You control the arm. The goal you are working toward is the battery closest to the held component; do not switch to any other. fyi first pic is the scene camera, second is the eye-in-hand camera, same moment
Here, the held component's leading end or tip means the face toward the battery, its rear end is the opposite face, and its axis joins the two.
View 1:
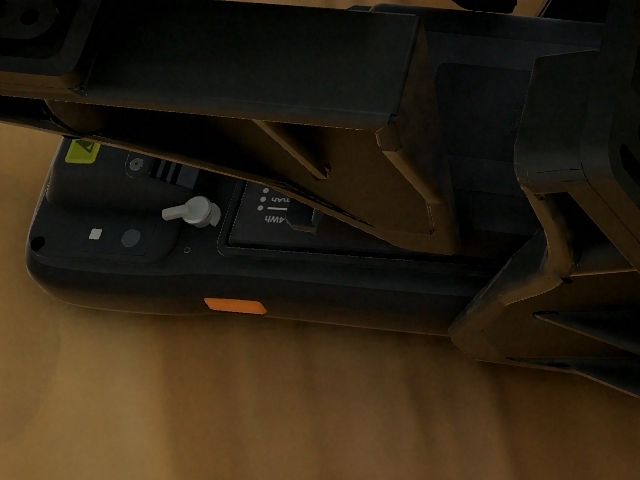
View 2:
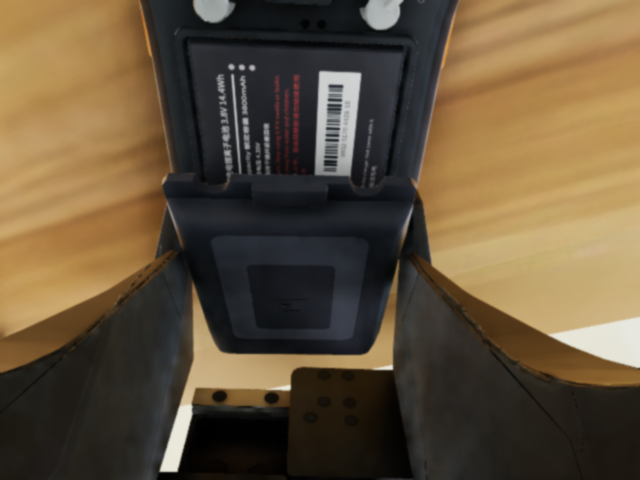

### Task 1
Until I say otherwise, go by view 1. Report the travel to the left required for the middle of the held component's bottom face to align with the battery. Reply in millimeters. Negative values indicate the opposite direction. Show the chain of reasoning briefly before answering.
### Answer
Leading end at (519, 138), battery at (399, 157)
Gap along the axis ≈ 10.3 mm
Pushed straight on, it lands at (528, 165)
Its miss has a component of 116.8 px to the right
Scale that way ≈ 4.48 px/mm
Offset = 116.8 / 4.48 = 26.1 mm
Answer: 26.1
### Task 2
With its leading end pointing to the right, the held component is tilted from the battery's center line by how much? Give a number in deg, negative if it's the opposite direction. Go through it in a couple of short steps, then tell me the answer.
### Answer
Leading end at (519, 138)
10 mm back along its center line: (518, 112)
If it were straight, that would be at (510, 111)
The difference has a component of 6.5 px to the right
At about 4.84 px/mm, that's 6.5 / 4.84 = 1.3 mm
Its rear end leans asin(1.3 / 10) = 7° that way, so its leading end points to the left
Answer: -7
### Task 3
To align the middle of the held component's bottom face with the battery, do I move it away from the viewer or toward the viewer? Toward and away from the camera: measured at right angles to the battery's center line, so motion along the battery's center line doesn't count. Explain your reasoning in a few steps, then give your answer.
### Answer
View 1: leading end at (519, 138), battery at (399, 157)
View 2: leading end at (293, 274), battery at (296, 174)
Let g be the gap along the axis, d the offset away from view 1's camera, and s the offset to the right in view 1
s ≈ 26.0 mm
In view 1 it looks -7.0 mm out along the axis: 0.61 g + 0.79 d - 0.05 s = -7.0
In view 2 it looks 29.7 mm out along the axis: 0.64 g - 0.4 d + 0.66 s = 29.7
Solving: g = 10.2 mm, d = -15.1 mm
Answer: away
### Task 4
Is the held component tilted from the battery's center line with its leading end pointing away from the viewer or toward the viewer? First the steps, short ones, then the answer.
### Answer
Leading end at (519, 138)
10 mm back along its center line: (518, 112)
If it were straight, that would be at (510, 111)
The difference has a component of 2.7 px toward the viewer
At about 3.8 px/mm, that's 2.7 / 3.8 = 0.7 mm
Its rear end leans asin(0.7 / 10) = 4° that way, so its leading end points away from the viewer
Answer: away
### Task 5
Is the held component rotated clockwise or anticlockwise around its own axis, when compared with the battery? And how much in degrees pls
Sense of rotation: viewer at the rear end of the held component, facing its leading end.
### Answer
1° anticlockwise
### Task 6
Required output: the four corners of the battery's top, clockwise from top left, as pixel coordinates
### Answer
(283, 64), (578, 74), (535, 265), (224, 238)
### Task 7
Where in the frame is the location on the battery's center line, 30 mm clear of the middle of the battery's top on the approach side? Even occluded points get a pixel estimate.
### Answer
(364, 78)
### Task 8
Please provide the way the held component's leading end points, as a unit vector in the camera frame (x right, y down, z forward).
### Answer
[0.15, 0.50, 0.85]
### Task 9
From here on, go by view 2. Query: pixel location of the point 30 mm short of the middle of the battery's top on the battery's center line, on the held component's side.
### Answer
(292, 257)
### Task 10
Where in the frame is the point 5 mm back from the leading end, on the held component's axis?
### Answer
(292, 289)
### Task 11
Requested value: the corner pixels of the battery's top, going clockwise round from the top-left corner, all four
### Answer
(186, 42), (409, 53), (371, 265), (216, 260)
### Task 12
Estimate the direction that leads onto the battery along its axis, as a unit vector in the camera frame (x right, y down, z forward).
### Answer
[0.00, -0.73, 0.69]
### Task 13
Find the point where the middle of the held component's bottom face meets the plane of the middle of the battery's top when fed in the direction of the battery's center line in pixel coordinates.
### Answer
(294, 249)
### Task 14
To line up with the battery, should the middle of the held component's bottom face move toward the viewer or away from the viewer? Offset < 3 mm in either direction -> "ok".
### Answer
toward
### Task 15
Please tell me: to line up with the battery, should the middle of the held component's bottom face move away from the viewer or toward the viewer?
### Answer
toward
